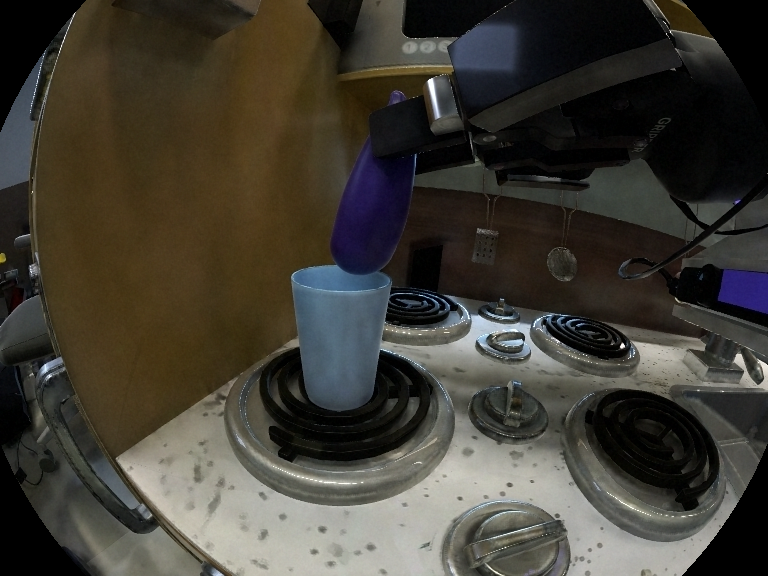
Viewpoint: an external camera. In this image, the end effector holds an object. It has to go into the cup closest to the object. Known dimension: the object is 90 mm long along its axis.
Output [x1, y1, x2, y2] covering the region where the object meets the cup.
[280, 120, 470, 310]
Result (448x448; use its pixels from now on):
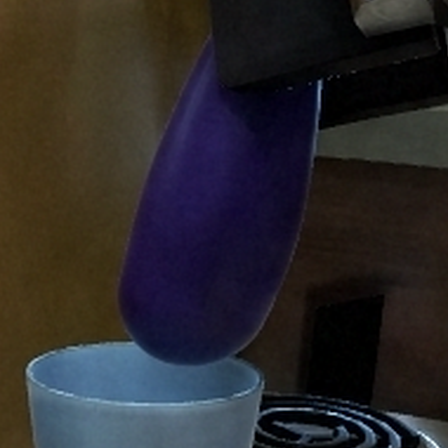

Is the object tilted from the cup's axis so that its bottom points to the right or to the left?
left

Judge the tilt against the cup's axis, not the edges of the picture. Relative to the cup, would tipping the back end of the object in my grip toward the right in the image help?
No

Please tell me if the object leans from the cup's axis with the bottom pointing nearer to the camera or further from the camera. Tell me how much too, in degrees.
further, 4°

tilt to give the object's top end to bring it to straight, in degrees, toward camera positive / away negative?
-4°
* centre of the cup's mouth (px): [145, 368]
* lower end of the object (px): [173, 362]
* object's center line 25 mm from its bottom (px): [206, 241]
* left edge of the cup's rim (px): [32, 364]
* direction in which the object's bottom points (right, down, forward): [-0.28, 0.91, 0.31]
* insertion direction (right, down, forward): [-0.08, 0.96, 0.28]
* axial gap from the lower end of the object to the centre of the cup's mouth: 2.0 mm
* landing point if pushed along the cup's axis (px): [172, 372]
